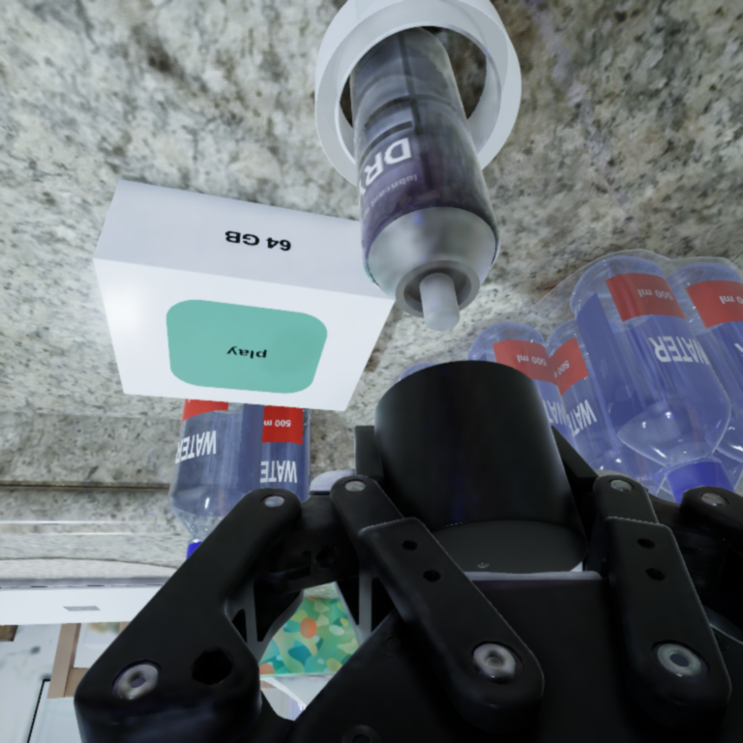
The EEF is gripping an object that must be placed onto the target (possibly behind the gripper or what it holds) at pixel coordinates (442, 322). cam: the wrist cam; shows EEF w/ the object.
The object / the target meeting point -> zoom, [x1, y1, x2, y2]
[330, 220, 650, 540]
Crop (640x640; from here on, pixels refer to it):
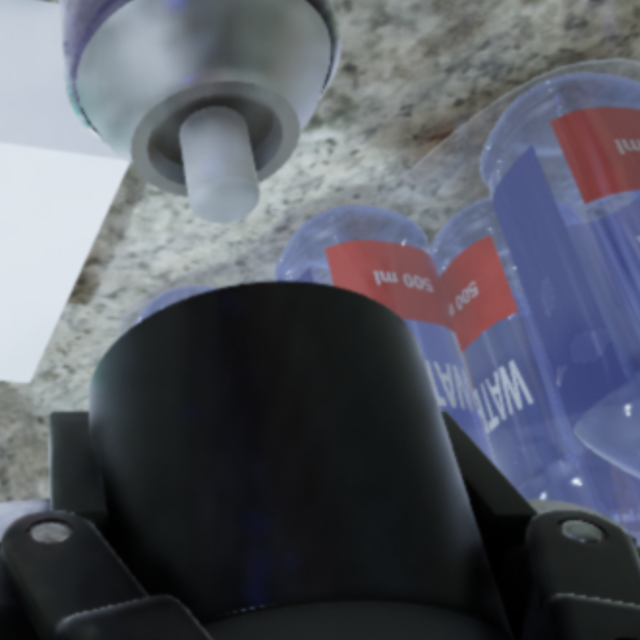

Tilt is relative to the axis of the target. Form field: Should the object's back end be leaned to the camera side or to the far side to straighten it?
The back end should be leaned 8° to the far side.

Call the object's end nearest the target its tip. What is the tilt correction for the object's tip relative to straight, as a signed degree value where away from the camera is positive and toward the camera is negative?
-8°

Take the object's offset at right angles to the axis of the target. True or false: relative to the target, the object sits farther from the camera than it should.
True

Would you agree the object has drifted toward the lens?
No

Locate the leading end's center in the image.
(253, 391)

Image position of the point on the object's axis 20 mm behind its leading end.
(273, 505)

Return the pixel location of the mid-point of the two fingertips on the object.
(240, 455)

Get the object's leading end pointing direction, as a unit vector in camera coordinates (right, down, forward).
[-0.04, -0.75, 0.66]

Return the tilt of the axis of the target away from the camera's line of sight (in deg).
52

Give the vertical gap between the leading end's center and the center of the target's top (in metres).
0.0332

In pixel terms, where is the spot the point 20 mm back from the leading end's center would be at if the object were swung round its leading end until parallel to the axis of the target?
(274, 513)

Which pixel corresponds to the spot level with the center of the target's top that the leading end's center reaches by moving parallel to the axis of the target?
(223, 223)
